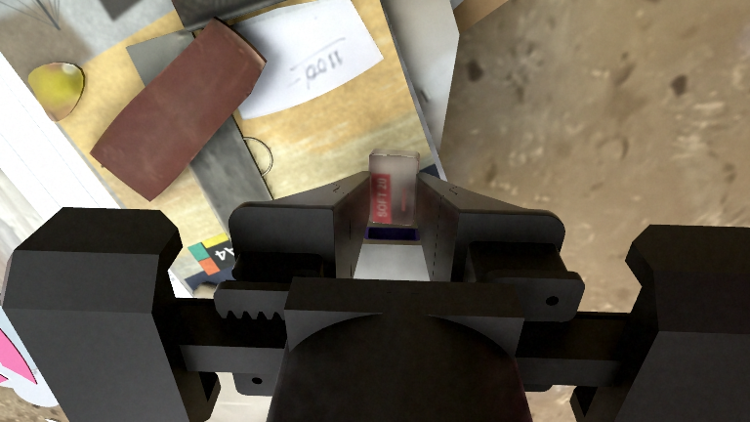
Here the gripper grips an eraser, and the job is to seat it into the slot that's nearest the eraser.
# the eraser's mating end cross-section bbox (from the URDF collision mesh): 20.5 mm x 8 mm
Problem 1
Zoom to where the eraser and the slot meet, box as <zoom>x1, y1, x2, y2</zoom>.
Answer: <zoom>320, 130, 470, 280</zoom>
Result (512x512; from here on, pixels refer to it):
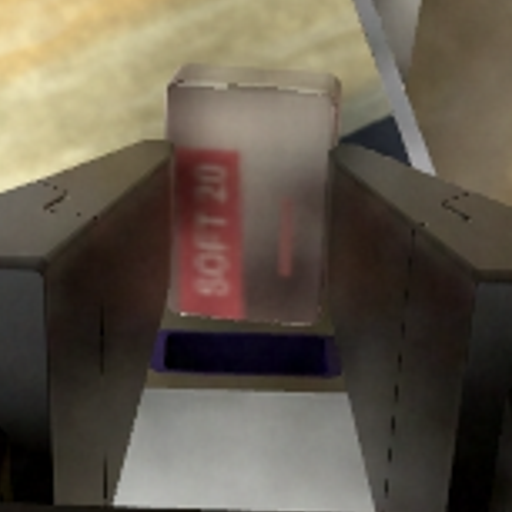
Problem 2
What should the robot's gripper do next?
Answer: Swing the eraser's back end 5° to the near side, pivoting on its leading end. Twist it 8° counterclockwise, as seen from its back end. Then push it straight in.
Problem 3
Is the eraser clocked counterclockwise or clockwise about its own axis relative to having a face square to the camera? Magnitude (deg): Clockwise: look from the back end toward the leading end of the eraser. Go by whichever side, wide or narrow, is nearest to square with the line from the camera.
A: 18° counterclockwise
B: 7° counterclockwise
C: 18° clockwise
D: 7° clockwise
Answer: D
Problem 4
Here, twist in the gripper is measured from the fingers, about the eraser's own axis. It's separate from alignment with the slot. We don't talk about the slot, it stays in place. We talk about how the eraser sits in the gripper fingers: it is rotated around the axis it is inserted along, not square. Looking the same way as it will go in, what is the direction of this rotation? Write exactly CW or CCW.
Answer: CW
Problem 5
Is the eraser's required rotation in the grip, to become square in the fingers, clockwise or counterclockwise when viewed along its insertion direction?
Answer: Counterclockwise
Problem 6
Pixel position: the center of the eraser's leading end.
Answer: [246, 309]
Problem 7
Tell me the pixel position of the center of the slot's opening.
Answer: [246, 353]
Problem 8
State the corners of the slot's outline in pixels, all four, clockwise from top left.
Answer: [165, 332], [325, 337], [329, 374], [163, 370]
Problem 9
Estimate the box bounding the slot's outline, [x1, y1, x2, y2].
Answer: [163, 332, 329, 374]
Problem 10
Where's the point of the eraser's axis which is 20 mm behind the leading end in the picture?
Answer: [251, 166]
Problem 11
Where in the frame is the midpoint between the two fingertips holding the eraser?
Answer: [261, 169]
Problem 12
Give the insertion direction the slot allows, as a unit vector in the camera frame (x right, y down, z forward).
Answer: [-0.02, 0.86, 0.52]
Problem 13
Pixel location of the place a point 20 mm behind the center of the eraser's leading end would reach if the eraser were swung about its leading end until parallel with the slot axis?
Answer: [252, 172]
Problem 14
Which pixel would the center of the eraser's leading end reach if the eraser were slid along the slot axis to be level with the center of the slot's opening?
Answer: [244, 353]
